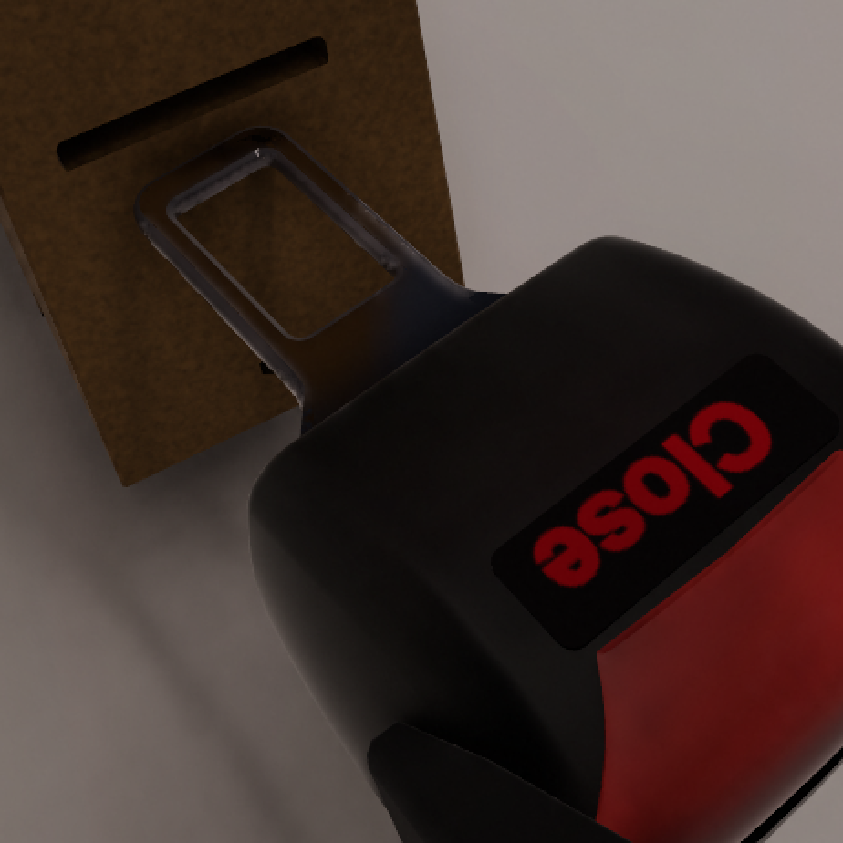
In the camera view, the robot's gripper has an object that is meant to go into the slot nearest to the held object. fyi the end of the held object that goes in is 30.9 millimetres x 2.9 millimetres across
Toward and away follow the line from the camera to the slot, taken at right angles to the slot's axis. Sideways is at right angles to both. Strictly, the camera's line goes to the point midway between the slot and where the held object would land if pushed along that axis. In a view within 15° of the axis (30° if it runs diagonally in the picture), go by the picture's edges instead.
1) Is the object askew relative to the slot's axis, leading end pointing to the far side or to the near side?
near side
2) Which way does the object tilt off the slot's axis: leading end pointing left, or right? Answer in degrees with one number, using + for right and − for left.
-9
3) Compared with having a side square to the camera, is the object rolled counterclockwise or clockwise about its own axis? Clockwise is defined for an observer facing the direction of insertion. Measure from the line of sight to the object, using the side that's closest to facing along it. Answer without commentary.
clockwise
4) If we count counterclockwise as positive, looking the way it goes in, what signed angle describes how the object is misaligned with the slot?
-2°
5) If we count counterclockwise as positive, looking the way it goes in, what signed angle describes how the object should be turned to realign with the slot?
2°
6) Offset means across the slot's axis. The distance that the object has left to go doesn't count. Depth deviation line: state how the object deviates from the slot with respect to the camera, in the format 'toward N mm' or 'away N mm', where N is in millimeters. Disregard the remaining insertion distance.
away 5.7 mm
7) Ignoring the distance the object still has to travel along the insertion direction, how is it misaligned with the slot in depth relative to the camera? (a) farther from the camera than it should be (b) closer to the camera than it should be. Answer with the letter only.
a
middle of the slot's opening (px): (195, 102)
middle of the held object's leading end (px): (195, 162)
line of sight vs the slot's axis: 36°
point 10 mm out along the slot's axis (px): (229, 148)
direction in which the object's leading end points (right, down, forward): [-0.62, -0.54, 0.56]
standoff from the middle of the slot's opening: 1.5 mm
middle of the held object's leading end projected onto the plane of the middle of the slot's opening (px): (190, 155)
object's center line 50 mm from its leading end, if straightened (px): (396, 462)
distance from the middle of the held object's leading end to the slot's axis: 6.8 mm
